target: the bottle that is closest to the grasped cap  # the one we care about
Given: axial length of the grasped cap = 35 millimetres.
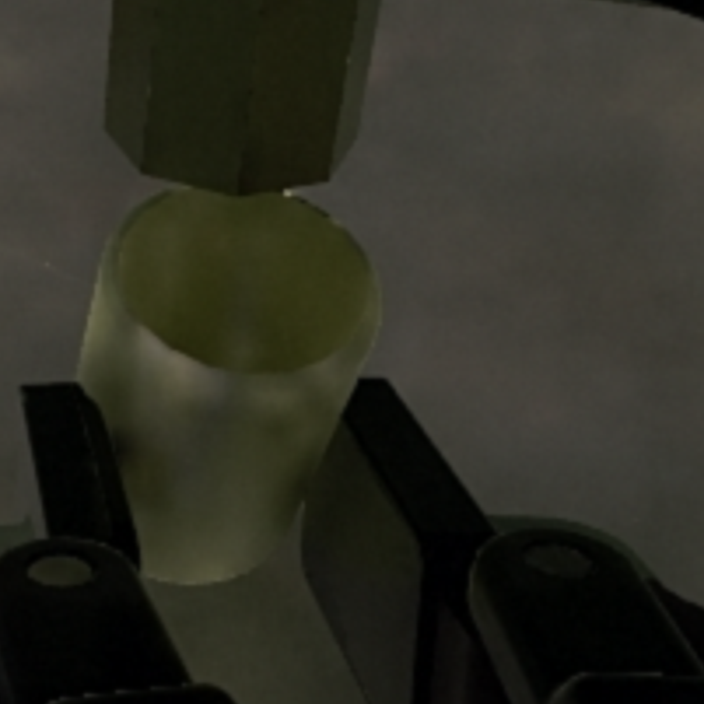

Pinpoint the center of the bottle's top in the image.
(229, 134)
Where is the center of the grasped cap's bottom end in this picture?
(243, 274)
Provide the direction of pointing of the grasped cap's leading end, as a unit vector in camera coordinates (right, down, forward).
[0.03, -0.59, -0.81]
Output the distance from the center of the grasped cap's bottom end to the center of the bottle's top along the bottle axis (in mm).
14 mm
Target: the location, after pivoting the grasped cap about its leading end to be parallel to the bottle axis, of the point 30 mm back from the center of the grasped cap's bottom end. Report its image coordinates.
(209, 530)
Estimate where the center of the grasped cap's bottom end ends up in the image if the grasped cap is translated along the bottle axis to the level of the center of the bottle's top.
(262, 136)
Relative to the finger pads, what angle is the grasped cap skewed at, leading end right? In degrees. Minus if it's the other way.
+2
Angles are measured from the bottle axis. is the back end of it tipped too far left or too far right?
left
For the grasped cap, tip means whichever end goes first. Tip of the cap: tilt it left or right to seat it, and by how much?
Left by 5°
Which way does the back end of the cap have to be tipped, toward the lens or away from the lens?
Toward the lens
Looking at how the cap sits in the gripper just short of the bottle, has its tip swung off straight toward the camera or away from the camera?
Its tip has swung 16° toward the camera.
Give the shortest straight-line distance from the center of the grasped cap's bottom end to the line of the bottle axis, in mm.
3 mm
